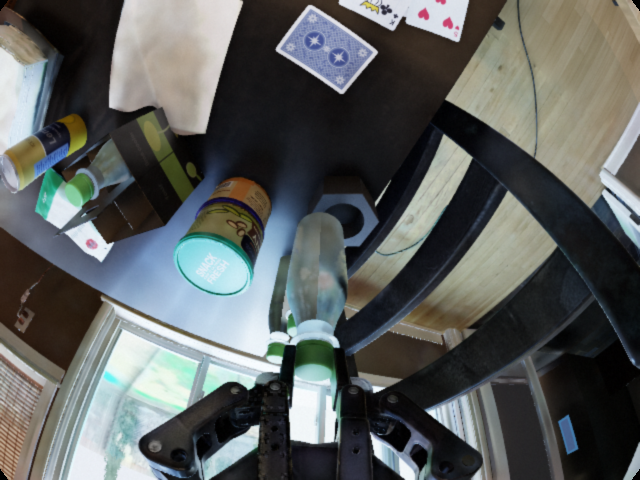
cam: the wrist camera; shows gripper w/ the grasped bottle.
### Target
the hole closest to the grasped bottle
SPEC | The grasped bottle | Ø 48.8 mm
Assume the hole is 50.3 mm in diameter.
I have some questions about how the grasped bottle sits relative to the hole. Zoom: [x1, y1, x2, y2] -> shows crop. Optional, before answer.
[200, 130, 480, 410]
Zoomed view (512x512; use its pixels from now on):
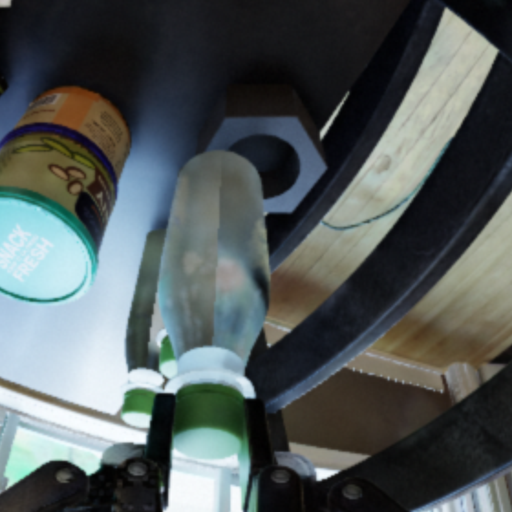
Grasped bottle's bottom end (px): x=219, y=188
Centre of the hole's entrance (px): x=261, y=168
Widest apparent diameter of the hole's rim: 79 px
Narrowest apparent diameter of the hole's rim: 65 px
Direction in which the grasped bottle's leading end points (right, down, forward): [0.02, -0.53, 0.85]
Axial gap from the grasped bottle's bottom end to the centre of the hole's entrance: 31.7 mm
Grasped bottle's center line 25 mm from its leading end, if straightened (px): x=217, y=216
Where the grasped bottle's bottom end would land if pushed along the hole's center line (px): x=221, y=158
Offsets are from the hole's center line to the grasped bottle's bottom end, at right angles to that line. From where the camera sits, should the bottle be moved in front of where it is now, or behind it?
behind
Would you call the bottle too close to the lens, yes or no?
Yes
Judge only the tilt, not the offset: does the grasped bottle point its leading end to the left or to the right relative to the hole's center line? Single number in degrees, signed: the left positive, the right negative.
0.9
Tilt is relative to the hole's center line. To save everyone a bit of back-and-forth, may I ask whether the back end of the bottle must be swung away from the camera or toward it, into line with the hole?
Away
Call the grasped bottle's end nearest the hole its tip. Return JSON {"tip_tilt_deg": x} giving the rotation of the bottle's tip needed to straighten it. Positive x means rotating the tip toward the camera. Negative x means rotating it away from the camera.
{"tip_tilt_deg": 6.2}
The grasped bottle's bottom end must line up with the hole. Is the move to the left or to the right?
Right
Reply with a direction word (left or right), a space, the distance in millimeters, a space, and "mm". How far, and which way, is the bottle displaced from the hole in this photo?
left 25.3 mm
